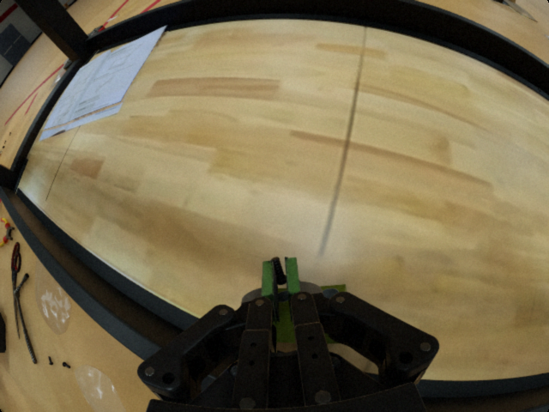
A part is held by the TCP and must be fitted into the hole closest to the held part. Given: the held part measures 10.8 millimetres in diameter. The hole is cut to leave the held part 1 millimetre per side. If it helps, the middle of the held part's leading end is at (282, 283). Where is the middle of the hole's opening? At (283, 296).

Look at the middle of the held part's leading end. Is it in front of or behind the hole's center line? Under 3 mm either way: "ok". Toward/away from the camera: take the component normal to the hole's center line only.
ok

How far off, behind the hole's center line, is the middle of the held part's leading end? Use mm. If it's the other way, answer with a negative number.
1

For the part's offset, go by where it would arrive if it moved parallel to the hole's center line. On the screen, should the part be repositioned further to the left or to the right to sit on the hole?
It should be repositioned further to the left.

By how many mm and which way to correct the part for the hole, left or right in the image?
2 mm left

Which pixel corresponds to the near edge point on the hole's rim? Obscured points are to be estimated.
(285, 301)

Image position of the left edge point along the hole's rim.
(275, 298)

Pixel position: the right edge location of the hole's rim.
(292, 293)

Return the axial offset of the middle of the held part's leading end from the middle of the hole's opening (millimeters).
11

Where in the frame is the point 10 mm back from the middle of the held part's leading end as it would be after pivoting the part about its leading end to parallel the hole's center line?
(278, 271)

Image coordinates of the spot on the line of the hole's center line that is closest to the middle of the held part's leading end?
(279, 284)

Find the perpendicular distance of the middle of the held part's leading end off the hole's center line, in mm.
2
